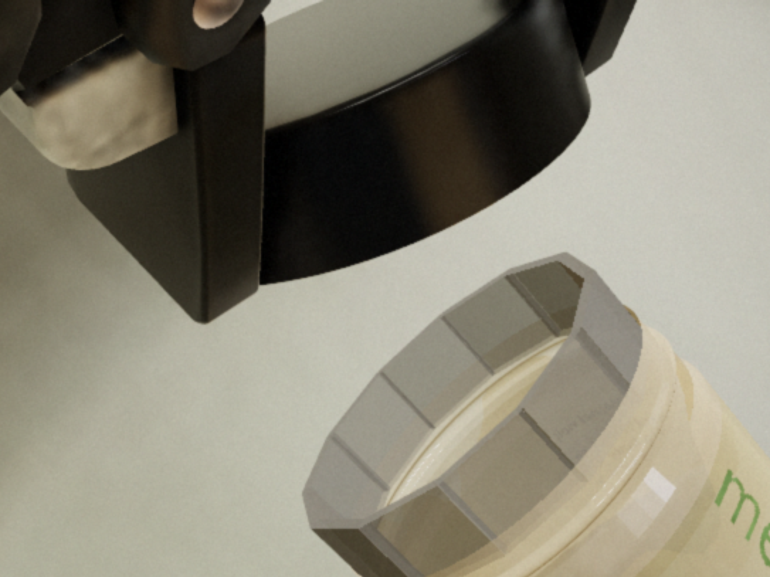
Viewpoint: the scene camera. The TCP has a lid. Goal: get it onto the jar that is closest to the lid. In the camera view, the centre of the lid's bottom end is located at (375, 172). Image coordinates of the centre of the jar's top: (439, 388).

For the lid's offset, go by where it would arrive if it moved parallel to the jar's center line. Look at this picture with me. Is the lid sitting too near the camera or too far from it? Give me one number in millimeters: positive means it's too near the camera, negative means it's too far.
-8 mm
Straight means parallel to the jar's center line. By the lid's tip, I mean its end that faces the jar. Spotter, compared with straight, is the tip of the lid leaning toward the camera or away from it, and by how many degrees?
Away from the camera, 9°
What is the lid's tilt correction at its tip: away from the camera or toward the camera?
The tip needs 9° toward the camera.
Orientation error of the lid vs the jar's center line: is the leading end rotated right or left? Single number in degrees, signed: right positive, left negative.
-19
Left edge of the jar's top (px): (302, 514)
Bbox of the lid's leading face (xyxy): [171, 74, 591, 288]
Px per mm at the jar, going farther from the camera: 3.0
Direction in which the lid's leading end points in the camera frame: [0.33, 0.76, 0.56]
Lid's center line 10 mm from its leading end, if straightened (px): (313, 100)
